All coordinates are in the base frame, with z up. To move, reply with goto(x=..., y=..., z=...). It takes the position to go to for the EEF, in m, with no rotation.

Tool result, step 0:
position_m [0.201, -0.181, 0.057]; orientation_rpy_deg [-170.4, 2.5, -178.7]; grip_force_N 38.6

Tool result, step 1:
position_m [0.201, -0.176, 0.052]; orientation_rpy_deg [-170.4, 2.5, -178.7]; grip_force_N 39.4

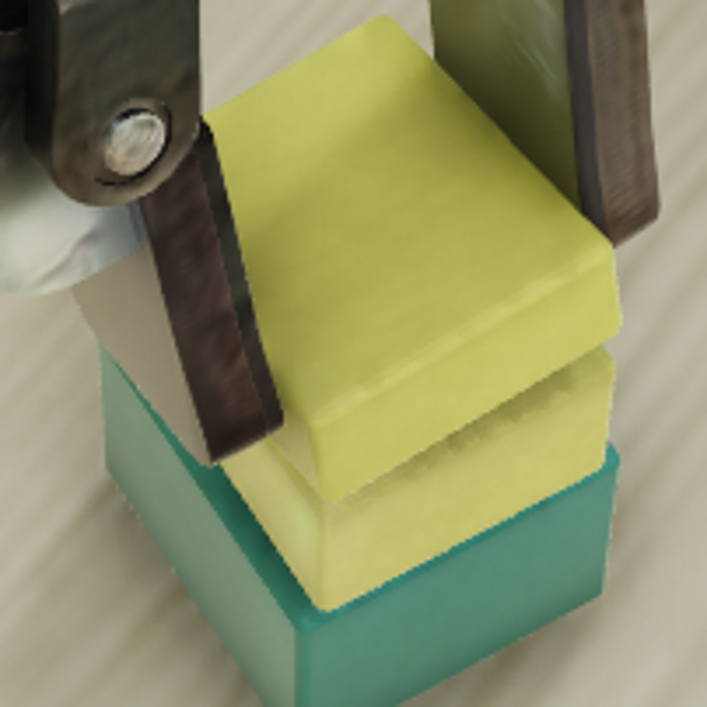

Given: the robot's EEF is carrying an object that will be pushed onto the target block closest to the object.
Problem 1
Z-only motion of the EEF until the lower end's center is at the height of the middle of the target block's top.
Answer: goto(x=0.201, y=-0.176, z=0.045)

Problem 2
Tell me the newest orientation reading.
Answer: [-170.4, 2.5, -178.7]
